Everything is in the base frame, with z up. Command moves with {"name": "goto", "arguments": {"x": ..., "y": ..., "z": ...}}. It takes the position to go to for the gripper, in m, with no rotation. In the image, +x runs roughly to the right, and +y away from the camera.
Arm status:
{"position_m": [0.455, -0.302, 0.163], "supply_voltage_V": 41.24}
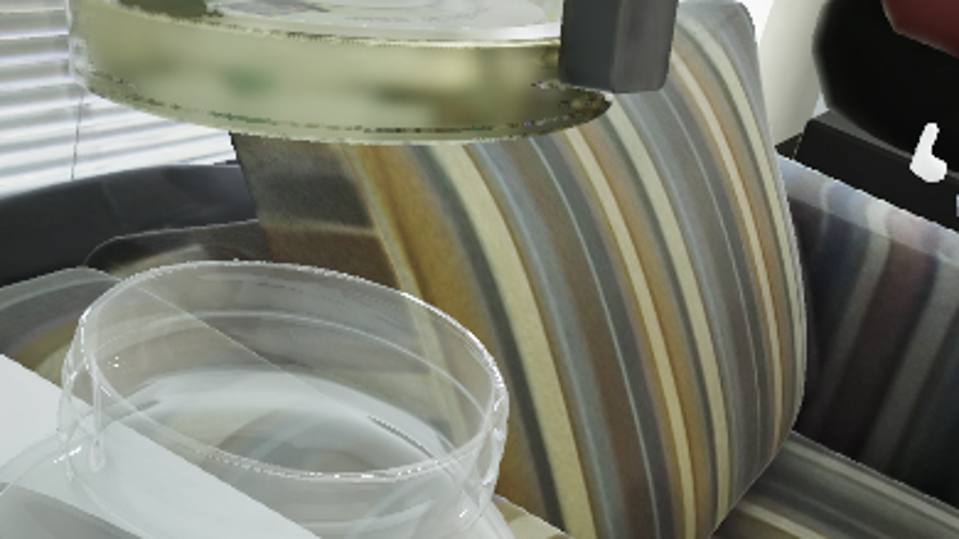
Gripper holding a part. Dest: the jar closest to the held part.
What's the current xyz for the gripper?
[0.455, -0.302, 0.163]

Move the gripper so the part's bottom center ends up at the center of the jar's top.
{"name": "goto", "arguments": {"x": 0.456, "y": -0.303, "z": 0.122}}

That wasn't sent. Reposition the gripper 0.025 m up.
{"name": "goto", "arguments": {"x": 0.455, "y": -0.302, "z": 0.188}}

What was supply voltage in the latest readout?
41.24 V
